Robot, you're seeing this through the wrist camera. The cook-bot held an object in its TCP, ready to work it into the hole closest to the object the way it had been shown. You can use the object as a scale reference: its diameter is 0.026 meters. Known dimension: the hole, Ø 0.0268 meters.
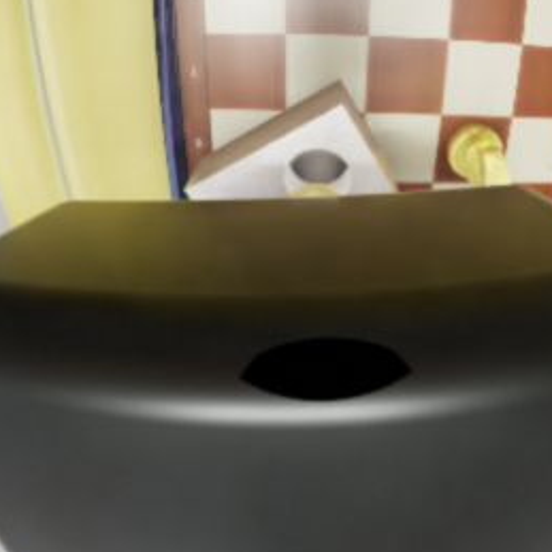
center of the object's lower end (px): (316, 207)
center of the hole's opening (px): (317, 179)
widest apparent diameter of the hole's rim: 67 px
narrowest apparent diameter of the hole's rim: 59 px
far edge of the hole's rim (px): (316, 208)
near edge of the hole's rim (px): (319, 148)
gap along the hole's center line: 0.0115 m
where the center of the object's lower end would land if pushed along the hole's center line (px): (317, 192)
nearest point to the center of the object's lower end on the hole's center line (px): (317, 194)
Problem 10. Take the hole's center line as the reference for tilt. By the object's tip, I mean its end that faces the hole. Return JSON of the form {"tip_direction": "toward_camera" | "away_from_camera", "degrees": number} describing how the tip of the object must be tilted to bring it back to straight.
{"tip_direction": "away_from_camera", "degrees": 12}
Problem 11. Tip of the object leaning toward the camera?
Yes
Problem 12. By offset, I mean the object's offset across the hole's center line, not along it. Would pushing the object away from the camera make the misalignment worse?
Yes
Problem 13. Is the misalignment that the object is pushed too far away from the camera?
Yes
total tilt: 12°
